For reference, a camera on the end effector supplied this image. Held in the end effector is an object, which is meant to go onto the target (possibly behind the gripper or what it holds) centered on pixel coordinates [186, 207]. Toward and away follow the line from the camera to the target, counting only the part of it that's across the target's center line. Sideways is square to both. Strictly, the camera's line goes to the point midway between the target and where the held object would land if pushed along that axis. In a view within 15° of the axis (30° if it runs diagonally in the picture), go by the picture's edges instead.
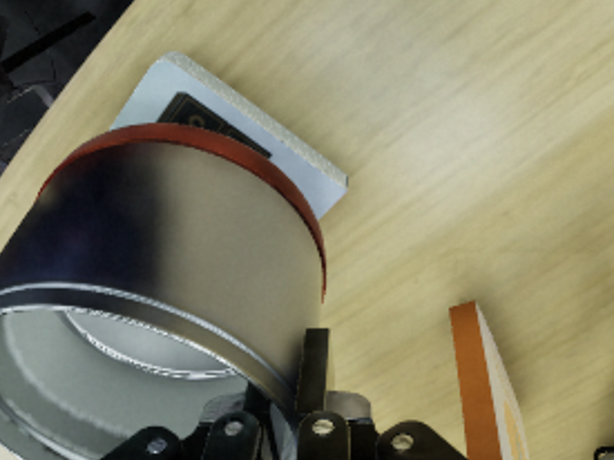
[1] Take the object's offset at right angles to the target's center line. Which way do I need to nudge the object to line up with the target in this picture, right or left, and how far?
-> Left, 4.5 mm

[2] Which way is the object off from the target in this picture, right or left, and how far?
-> Right, 4.5 mm

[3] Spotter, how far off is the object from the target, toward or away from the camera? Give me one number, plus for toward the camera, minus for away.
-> -4.2 mm

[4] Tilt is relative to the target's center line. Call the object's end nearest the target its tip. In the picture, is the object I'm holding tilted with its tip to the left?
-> Yes

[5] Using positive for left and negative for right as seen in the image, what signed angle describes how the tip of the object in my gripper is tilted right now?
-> 3.3°

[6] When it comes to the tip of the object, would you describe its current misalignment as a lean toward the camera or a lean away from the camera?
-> Toward

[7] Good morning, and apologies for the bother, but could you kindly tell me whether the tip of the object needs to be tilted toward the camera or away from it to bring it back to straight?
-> Away

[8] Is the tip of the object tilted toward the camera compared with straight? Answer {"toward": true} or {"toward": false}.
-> {"toward": true}
